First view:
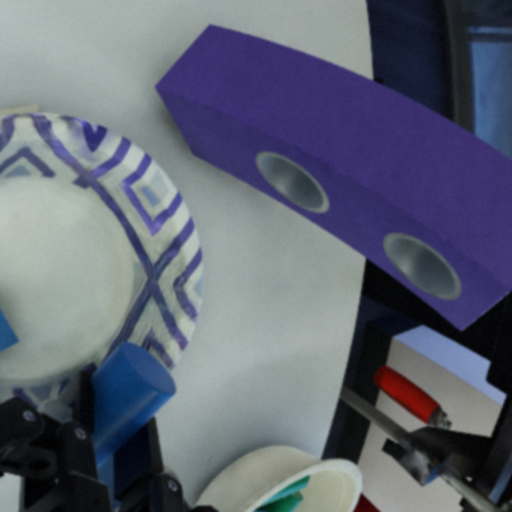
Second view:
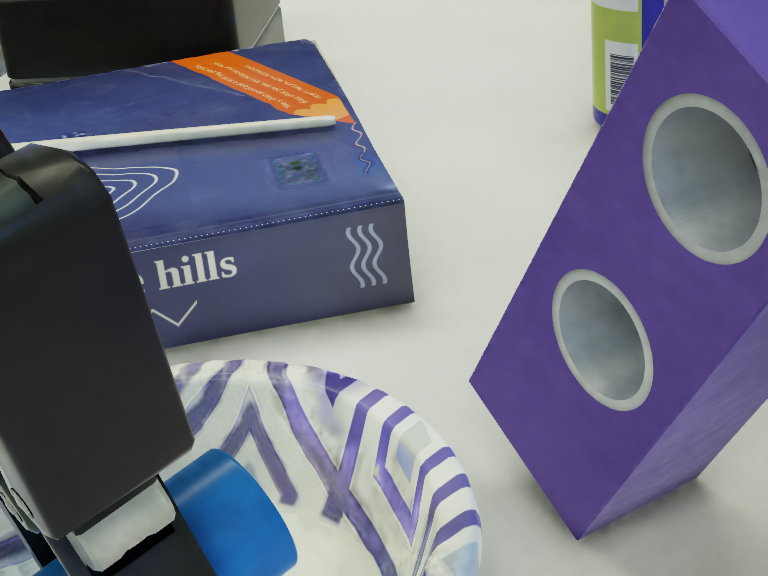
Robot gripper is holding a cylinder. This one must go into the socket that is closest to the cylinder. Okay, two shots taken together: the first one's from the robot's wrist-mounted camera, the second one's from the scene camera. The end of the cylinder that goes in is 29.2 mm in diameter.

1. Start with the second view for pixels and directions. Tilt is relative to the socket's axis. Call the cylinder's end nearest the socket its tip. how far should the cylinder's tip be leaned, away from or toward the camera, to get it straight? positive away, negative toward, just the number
+4°

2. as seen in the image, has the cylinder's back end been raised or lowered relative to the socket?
it's been lowered.

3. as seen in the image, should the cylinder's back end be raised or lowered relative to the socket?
it should be raised.

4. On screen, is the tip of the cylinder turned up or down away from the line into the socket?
up

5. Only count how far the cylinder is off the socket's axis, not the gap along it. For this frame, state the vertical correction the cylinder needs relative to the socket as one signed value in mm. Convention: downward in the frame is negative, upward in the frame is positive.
+2.0 mm

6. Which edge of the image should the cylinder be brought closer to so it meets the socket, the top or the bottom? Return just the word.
top
